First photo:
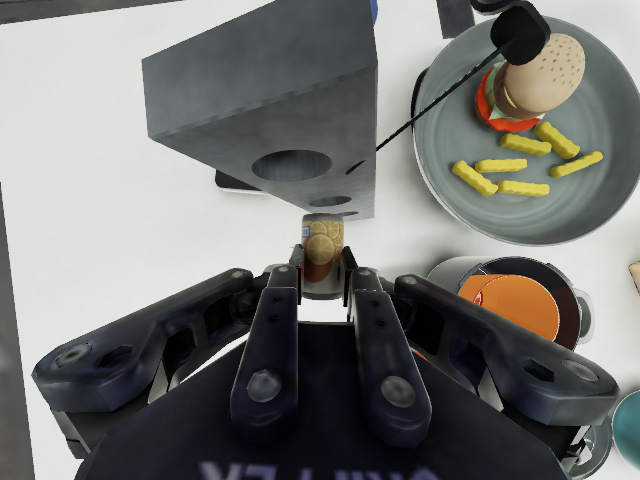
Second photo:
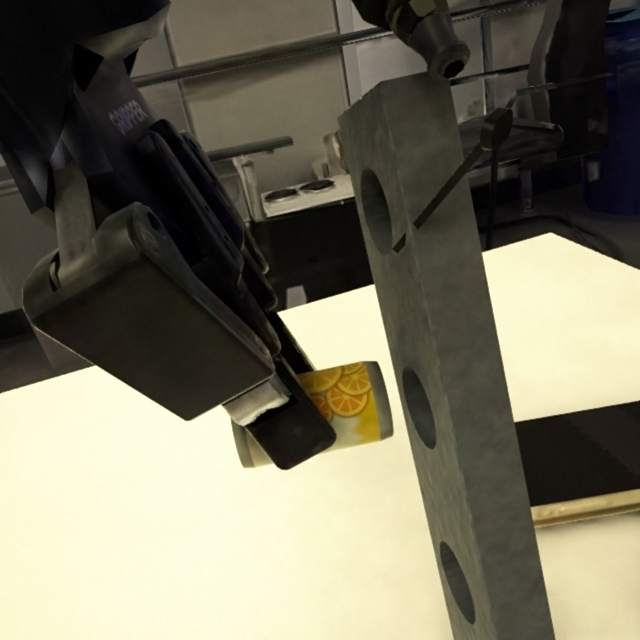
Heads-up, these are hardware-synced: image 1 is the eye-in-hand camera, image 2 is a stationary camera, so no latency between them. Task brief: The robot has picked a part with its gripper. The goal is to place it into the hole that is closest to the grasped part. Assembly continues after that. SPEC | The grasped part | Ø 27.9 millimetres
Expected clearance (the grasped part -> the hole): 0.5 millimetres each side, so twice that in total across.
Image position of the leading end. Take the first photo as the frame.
(322, 216)
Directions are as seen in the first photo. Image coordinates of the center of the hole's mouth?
(330, 202)
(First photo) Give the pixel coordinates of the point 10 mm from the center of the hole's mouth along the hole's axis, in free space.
(331, 216)
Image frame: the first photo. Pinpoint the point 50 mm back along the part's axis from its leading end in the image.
(321, 294)
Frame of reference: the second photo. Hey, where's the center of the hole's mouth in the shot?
(418, 407)
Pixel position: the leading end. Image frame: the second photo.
(384, 398)
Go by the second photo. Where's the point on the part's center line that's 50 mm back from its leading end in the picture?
(240, 428)
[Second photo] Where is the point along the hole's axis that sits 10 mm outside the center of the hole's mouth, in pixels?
(390, 415)
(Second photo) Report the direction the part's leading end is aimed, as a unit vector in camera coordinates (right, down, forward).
[0.98, -0.20, 0.03]
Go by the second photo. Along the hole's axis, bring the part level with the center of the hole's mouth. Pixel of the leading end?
(410, 390)
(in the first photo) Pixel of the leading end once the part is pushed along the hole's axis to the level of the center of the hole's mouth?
(321, 202)
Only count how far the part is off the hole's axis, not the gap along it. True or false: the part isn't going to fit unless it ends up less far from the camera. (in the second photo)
True
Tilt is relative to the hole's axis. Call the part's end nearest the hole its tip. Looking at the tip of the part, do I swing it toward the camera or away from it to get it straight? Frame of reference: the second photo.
Away
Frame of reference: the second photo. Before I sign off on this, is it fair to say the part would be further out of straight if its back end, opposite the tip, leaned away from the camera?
Yes
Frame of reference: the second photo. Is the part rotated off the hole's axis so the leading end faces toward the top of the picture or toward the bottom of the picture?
down
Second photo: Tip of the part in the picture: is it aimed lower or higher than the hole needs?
lower
